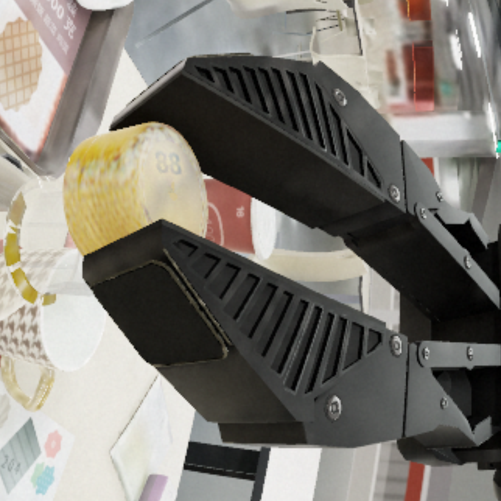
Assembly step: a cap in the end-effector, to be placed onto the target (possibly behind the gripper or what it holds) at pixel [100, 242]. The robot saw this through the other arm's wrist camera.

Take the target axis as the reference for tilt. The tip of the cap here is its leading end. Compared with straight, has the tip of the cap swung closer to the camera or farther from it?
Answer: farther

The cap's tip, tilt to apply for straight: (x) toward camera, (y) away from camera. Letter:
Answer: x

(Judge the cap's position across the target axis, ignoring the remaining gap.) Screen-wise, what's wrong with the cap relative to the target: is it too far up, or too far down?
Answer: It's too far up on the screen.

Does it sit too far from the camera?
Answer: No.

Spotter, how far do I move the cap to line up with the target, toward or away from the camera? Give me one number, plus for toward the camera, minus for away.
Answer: -6 mm

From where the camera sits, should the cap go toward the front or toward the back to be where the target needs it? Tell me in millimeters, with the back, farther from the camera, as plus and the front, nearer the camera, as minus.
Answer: +6 mm

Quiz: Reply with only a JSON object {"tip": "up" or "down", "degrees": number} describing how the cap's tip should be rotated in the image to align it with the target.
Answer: {"tip": "up", "degrees": 8.2}

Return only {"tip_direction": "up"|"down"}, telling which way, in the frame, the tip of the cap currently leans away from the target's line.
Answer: {"tip_direction": "down"}
